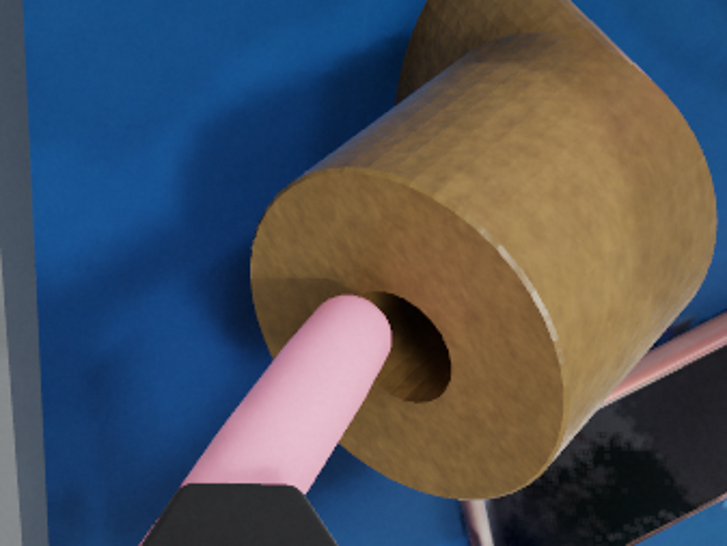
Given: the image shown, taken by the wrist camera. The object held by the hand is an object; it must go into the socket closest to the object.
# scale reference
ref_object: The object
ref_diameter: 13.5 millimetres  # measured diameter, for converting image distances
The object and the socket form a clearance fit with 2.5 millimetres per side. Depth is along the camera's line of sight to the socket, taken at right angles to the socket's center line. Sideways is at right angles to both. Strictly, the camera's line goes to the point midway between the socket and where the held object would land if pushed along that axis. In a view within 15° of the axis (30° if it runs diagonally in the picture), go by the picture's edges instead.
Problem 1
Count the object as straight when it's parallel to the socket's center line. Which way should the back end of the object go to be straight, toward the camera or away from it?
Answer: Away from the camera, by 5°.
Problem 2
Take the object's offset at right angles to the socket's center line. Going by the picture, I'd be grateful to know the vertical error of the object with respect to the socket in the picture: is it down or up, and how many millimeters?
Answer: Up, 6 mm
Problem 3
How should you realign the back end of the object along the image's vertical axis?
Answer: Tilt it up
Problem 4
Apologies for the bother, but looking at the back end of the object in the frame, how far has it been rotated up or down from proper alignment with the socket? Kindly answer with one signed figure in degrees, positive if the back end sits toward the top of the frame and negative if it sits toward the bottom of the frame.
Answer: -10°
